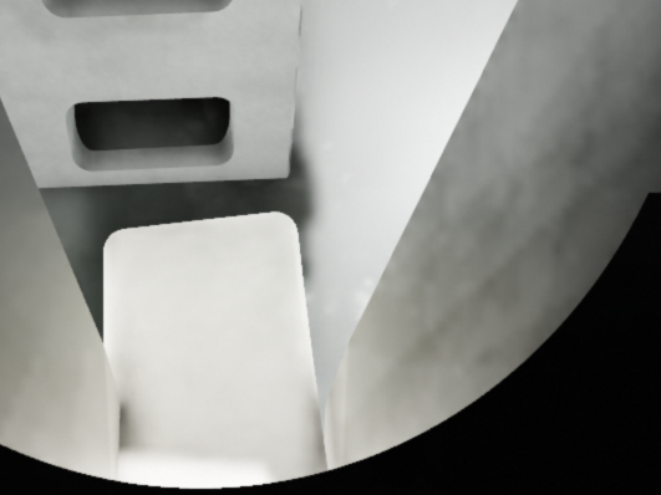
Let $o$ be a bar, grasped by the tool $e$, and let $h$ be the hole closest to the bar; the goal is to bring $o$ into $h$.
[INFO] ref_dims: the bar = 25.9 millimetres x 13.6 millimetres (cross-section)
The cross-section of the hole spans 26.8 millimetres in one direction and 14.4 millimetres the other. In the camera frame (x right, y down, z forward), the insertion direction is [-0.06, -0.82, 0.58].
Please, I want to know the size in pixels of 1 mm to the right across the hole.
6.2

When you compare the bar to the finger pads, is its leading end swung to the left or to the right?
left

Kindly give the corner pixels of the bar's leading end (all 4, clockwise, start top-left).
[102, 224], [289, 201], [293, 253], [123, 274]

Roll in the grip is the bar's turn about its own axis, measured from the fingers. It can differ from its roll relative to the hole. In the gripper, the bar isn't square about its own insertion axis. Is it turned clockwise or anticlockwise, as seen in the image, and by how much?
anticlockwise, 7°

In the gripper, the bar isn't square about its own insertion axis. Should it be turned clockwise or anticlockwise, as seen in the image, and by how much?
clockwise, 7°

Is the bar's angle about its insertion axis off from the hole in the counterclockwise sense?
Yes.

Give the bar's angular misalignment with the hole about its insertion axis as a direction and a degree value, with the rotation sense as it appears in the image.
anticlockwise 7 deg

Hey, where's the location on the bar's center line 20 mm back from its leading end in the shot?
[211, 371]

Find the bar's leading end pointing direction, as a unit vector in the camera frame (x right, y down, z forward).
[-0.07, -0.89, 0.46]

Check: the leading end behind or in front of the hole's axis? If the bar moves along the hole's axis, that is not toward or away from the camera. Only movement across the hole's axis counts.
in front

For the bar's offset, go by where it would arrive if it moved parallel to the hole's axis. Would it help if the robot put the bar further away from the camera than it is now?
Yes

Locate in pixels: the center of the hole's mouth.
[151, 135]

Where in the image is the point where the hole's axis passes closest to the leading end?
[153, 270]

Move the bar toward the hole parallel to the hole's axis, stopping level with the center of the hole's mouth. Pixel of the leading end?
[194, 103]

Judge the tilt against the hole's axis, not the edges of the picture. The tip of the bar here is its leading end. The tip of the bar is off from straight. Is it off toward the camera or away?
toward

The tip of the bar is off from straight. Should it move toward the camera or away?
away

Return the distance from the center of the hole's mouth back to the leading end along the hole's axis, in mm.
28.1 mm

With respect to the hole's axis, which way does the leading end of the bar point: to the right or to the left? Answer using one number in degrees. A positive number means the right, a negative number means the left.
-1
